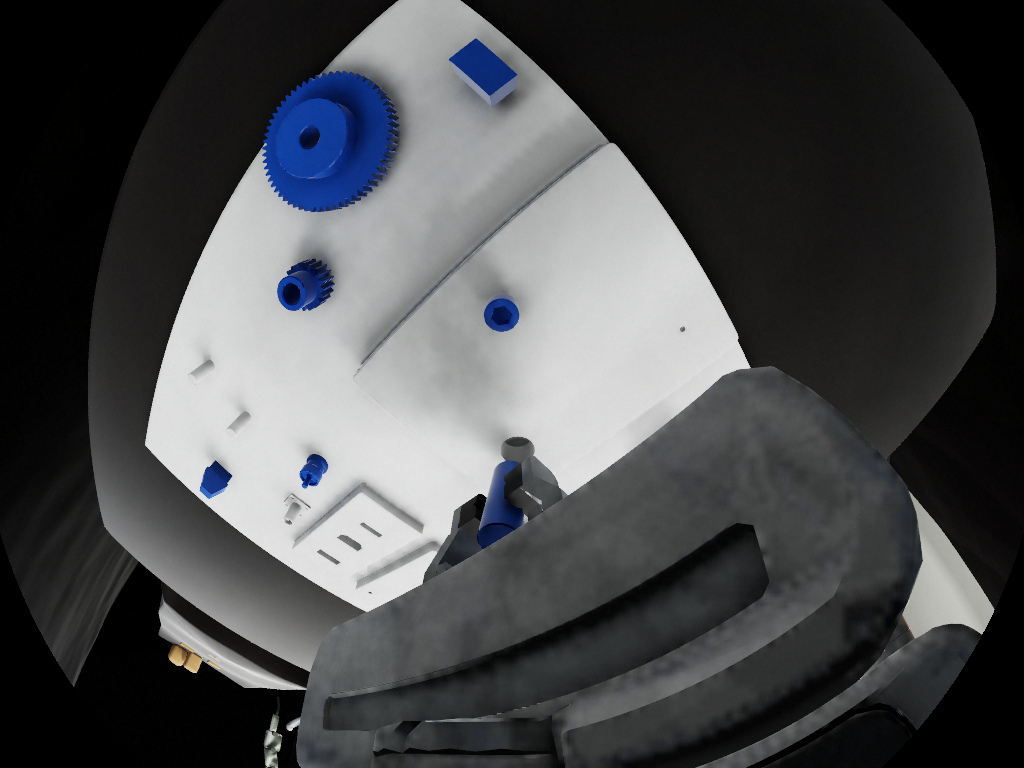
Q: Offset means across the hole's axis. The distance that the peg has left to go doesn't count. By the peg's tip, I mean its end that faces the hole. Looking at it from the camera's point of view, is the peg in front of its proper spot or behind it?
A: behind
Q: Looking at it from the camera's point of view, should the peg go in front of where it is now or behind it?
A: front
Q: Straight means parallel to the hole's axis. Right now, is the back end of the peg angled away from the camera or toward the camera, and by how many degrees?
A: Toward the camera, 12.6 degrees
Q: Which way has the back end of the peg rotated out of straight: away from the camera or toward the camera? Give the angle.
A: Toward the camera, 12.6°
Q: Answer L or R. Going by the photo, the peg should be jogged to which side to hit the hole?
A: R
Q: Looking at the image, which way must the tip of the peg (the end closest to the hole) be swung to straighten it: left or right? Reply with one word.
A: left
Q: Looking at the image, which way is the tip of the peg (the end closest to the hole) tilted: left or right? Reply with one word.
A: right
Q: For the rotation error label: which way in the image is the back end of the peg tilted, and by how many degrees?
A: Left, 4.6°
